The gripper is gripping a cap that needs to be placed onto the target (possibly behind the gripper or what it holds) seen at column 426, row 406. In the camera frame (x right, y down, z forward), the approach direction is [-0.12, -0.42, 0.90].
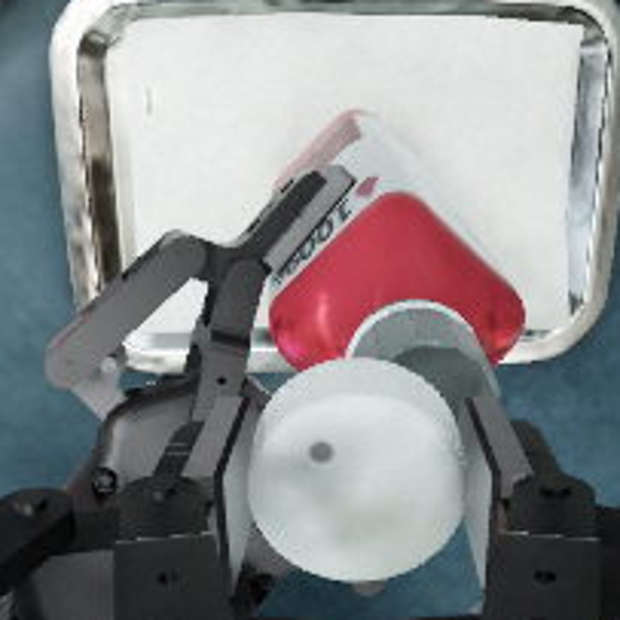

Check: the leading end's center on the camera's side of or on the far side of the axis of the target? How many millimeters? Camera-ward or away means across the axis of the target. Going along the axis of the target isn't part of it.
camera's side, 10.3 mm
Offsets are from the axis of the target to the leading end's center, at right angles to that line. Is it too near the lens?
Yes
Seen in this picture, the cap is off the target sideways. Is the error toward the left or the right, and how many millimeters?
Toward the left, 16.8 mm
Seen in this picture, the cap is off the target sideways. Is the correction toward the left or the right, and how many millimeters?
Toward the right, 16.8 mm
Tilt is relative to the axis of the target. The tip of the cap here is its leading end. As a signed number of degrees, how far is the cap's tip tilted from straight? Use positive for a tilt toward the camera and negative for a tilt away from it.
-7.5°
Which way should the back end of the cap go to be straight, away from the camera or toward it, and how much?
Away from the camera, 7.5 degrees.
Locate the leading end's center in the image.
(356, 450)
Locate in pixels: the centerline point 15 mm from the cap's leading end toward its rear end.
(358, 489)
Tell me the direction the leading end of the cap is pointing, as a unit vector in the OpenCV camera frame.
[-0.05, -0.31, 0.95]
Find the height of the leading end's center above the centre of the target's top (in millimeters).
25.4 mm
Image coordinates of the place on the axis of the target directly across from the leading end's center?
(446, 471)
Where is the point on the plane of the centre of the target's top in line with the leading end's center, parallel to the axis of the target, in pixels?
(347, 385)
